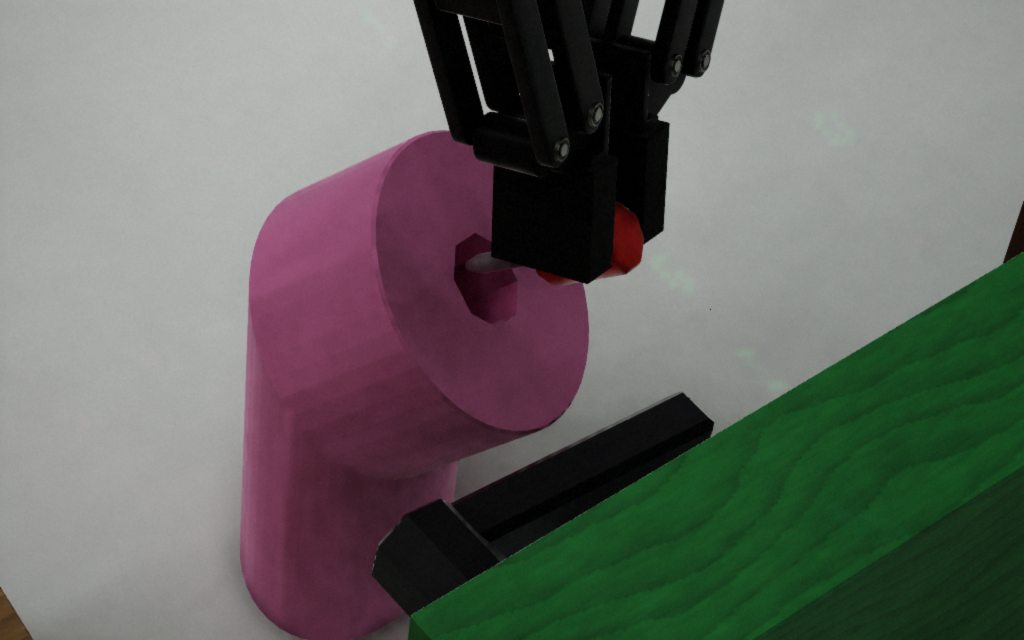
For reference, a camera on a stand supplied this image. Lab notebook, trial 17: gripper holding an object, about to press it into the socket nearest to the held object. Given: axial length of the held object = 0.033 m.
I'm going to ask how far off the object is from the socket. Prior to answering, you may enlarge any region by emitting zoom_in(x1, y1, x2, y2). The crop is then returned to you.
zoom_in(260, 0, 690, 430)
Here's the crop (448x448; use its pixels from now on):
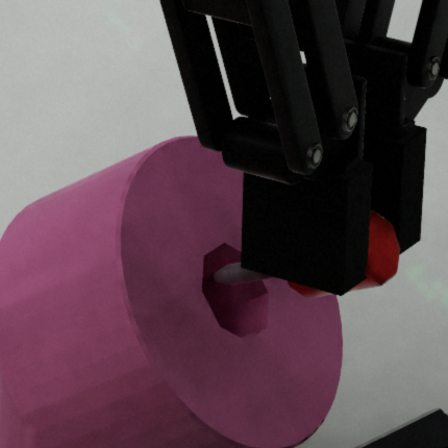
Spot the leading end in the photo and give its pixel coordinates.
[215, 277]
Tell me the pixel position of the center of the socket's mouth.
[235, 291]
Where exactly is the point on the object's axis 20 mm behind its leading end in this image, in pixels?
[314, 259]
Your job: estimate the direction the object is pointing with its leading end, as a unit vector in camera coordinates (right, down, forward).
[-0.79, 0.13, 0.60]
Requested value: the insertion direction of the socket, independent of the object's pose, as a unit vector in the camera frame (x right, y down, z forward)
[-0.74, 0.29, 0.61]
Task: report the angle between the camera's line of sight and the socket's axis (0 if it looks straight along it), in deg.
52
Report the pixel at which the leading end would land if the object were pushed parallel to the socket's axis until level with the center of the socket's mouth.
[200, 283]
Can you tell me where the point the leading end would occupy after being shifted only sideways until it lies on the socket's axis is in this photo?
[250, 285]
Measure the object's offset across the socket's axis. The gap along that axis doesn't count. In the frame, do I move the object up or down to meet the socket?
down
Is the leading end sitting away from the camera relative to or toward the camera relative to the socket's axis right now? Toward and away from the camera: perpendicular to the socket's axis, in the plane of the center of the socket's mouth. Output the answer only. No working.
toward
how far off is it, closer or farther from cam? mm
closer, 7.9 mm
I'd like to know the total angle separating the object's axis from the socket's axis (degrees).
10
